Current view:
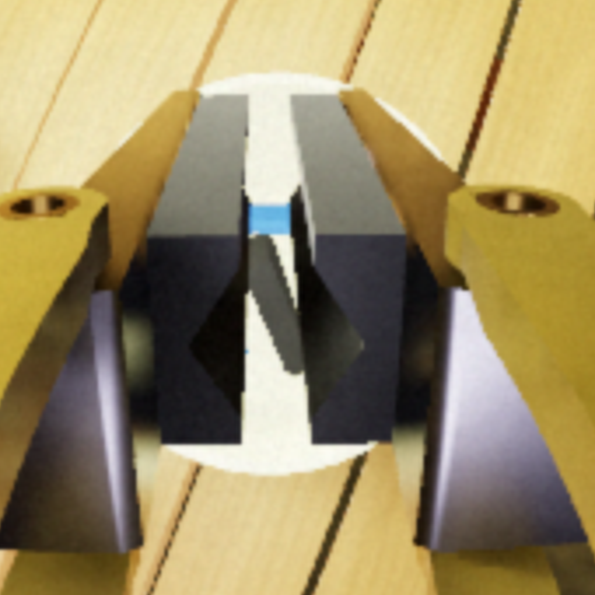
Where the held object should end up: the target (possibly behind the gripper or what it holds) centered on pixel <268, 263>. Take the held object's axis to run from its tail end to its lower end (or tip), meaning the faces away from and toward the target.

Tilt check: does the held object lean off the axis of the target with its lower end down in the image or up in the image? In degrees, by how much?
Unclear from this view: somewhere between 5° up and 32° down. A closer look or another angle would help.
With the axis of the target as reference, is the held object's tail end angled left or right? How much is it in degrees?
Can't tell exactly from this view: somewhere between 7° left and 29° right. A closer look or another angle would help.
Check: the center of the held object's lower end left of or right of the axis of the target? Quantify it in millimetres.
5.5 mm right
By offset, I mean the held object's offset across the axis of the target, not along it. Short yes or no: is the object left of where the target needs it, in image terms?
No
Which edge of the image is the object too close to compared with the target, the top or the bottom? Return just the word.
bottom
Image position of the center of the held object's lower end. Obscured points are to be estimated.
(269, 222)
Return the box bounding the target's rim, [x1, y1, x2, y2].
[81, 84, 464, 460]
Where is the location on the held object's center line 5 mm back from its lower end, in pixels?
(269, 214)
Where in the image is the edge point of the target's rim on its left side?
(81, 268)
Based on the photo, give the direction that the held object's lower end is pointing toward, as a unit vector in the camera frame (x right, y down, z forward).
[0.01, 0.18, 0.98]
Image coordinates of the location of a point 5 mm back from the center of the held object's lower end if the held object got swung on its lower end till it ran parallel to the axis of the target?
(266, 214)
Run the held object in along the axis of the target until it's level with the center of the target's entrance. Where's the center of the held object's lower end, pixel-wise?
(293, 286)
